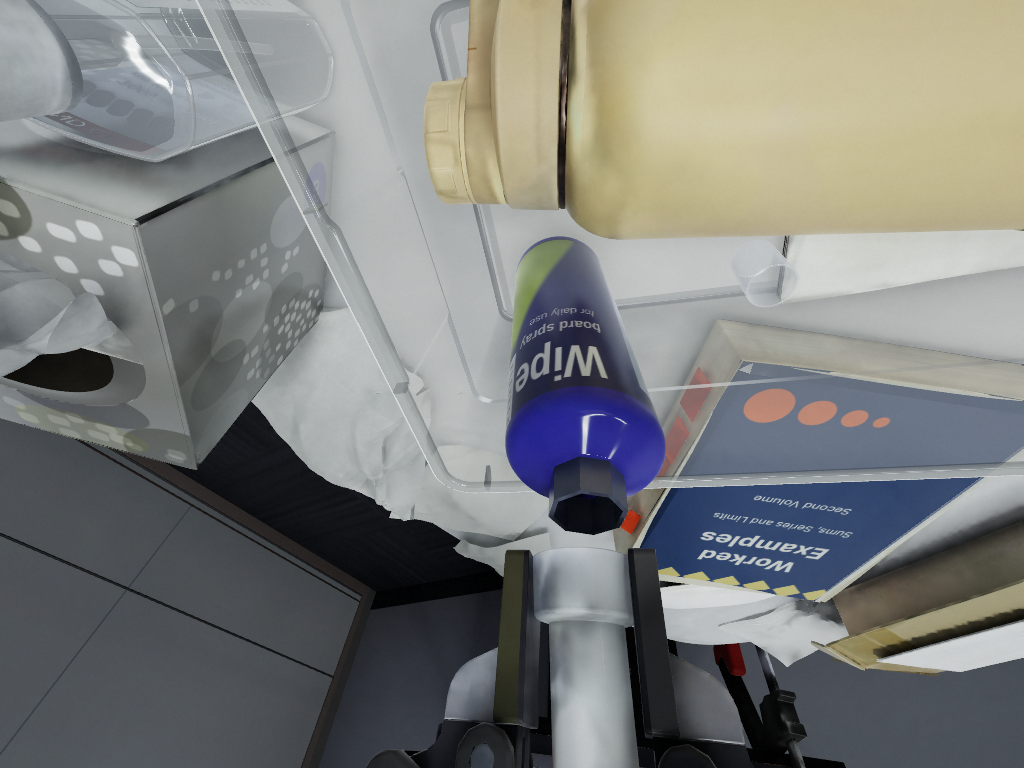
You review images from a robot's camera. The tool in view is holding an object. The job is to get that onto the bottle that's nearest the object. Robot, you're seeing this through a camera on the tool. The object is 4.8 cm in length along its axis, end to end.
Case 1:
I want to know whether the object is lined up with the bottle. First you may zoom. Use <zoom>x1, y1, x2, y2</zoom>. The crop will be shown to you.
<zoom>380, 288, 860, 768</zoom>
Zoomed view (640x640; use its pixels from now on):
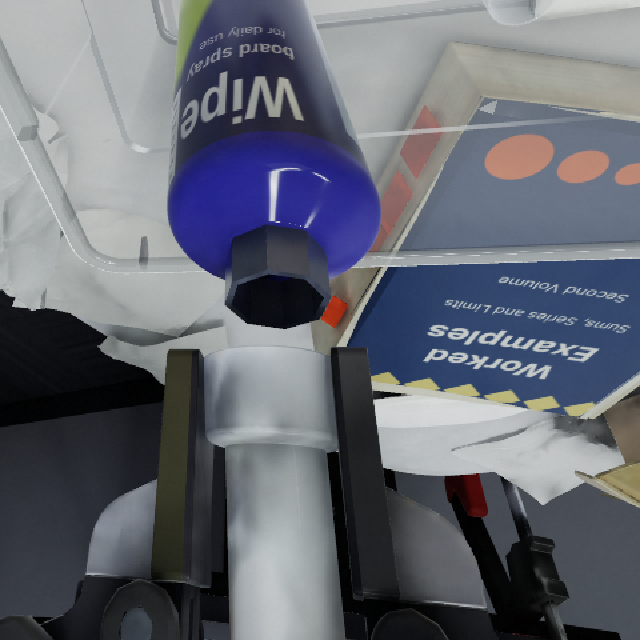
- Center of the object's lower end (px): (269, 362)
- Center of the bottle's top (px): (276, 301)
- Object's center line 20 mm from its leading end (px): (272, 472)
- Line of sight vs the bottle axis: 57 degrees
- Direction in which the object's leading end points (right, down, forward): [0.06, -0.81, 0.59]
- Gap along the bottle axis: 9.7 mm
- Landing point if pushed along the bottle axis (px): (268, 321)

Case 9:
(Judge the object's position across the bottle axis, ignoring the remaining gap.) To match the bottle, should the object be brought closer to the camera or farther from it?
Closer

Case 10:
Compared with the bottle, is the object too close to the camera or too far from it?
Too far

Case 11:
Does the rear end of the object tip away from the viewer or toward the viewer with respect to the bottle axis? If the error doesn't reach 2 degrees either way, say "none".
Away

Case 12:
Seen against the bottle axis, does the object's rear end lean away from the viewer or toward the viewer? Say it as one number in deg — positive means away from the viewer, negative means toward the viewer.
13
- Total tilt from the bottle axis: 13 degrees
